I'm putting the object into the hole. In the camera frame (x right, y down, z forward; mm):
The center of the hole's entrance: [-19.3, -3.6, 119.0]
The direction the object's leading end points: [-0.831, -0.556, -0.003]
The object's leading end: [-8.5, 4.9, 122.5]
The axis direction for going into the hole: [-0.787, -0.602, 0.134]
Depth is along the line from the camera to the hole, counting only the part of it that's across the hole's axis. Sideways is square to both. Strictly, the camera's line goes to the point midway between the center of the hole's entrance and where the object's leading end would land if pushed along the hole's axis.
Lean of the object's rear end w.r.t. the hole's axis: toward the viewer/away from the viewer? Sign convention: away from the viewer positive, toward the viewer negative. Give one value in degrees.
+8
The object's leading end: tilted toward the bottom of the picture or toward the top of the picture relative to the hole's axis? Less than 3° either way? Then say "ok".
Down
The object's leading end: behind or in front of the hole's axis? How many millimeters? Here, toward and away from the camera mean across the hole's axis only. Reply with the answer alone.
5.3 mm behind
